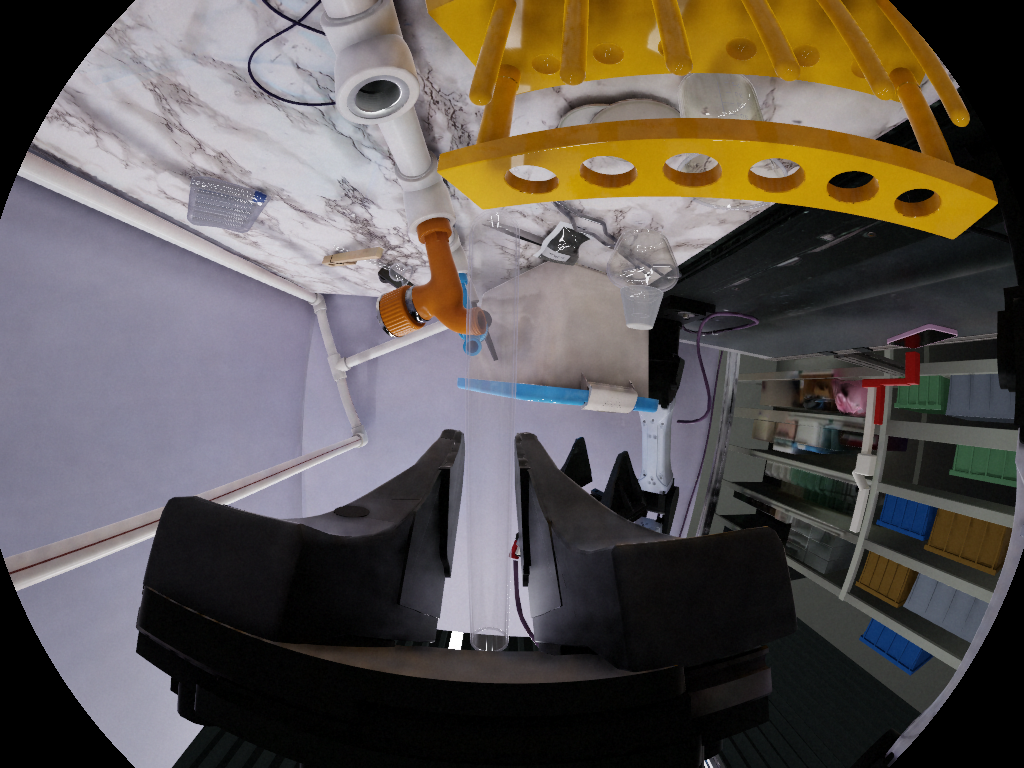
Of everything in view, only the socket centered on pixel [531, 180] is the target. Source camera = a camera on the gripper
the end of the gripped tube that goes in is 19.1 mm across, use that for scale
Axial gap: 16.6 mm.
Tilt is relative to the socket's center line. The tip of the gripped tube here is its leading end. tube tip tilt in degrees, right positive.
-6

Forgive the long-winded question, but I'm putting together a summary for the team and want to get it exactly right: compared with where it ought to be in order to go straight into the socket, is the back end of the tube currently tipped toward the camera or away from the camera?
Away

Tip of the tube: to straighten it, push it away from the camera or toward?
Away
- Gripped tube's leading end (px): [495, 210]
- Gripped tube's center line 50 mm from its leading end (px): [491, 336]
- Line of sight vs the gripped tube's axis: 70°
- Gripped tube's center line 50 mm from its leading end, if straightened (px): [478, 334]
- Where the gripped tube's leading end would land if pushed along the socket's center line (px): [501, 176]
